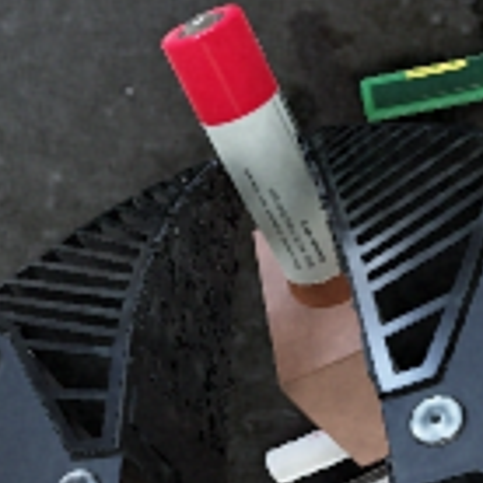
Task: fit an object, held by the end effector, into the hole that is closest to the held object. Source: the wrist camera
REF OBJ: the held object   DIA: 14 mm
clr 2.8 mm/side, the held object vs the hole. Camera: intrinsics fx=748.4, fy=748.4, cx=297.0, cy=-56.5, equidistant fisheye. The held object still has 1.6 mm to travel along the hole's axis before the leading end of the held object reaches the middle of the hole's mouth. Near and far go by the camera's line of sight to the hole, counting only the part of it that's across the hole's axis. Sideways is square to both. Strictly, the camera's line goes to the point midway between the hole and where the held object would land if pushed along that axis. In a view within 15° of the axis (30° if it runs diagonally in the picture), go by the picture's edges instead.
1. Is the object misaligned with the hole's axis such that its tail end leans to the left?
No
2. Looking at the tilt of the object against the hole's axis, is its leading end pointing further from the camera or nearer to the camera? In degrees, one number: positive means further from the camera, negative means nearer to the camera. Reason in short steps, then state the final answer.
If it were straight, the object would be seen about 49° from end-on
It's seen about 57° from end-on
Its tail end leans 57 - 49 = 8° further from the camera, so its leading end points nearer to the camera
Final answer: -8
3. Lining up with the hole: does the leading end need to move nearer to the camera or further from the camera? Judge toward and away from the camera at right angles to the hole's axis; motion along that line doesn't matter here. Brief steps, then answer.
Leading end at (321, 259), hole at (336, 264)
Gap along the axis ≈ 1.6 mm
Pushed straight in, it lands at (325, 265)
Its miss has a component of 6.1 px further from the camera
Scale that way ≈ 3.61 px/mm
Offset = 6.1 / 3.61 = 1.7 mm
Final answer: Nearer
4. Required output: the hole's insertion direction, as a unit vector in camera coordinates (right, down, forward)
[0.45, 0.83, 0.34]
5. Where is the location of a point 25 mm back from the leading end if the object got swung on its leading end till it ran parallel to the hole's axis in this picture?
(254, 166)
